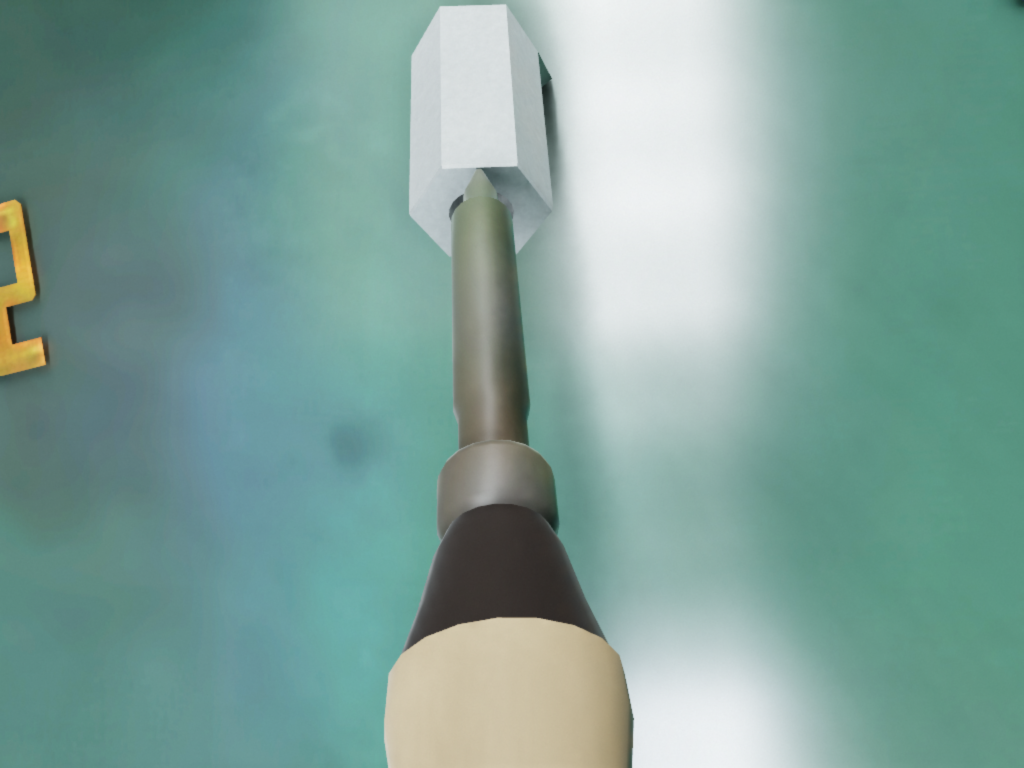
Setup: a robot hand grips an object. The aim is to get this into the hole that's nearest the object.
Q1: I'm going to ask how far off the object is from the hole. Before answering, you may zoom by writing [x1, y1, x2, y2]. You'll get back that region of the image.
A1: [270, 30, 570, 330]
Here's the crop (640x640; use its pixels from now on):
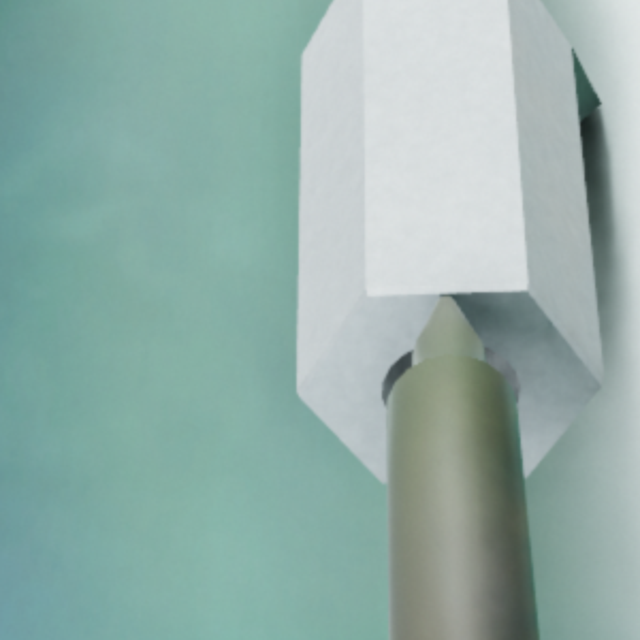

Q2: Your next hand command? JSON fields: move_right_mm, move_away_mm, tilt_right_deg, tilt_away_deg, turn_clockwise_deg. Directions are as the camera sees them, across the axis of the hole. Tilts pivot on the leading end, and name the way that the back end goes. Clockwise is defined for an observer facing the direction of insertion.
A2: {"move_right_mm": 0.1, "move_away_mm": 8.9, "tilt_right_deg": 0, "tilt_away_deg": 11, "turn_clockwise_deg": 0}

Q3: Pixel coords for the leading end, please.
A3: (445, 303)

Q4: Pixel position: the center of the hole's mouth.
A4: (451, 391)

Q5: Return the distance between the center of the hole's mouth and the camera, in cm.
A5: 14.9 cm

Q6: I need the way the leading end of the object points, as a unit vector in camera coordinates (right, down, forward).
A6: [-0.05, -0.69, 0.72]

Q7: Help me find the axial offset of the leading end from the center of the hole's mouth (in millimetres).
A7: 0.9 mm

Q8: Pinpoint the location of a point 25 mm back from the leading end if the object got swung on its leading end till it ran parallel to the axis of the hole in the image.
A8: (458, 602)

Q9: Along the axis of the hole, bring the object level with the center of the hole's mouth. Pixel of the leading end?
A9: (445, 294)
